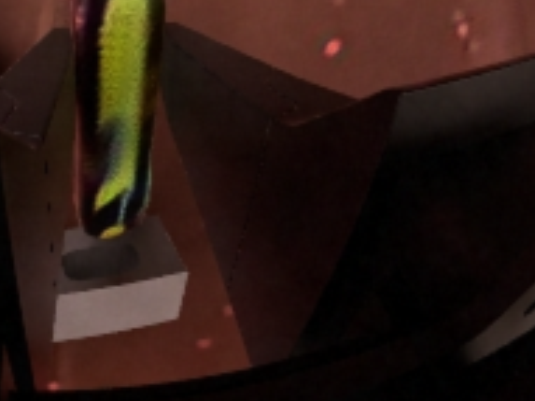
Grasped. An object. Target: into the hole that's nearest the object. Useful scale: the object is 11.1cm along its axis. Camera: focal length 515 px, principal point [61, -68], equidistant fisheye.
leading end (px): [110, 231]
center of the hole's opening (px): [100, 261]
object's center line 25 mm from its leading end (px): [113, 176]
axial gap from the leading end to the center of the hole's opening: 1 mm
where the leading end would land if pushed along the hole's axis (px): [109, 233]
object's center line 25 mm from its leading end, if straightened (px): [114, 164]
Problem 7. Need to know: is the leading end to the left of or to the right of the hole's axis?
right
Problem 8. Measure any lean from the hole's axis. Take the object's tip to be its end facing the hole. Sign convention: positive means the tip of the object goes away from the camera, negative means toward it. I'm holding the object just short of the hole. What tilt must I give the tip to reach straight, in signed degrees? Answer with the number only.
-11
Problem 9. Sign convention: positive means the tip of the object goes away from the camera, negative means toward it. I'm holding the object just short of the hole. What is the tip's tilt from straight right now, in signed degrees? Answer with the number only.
11
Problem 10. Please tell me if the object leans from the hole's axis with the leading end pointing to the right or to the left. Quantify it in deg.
0°
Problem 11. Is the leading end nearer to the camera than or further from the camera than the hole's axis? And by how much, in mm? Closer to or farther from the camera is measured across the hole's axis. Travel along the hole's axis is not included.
11 mm further
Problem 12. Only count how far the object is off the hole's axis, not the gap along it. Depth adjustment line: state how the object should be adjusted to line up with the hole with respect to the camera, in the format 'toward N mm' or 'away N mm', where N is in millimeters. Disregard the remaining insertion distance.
toward 11 mm
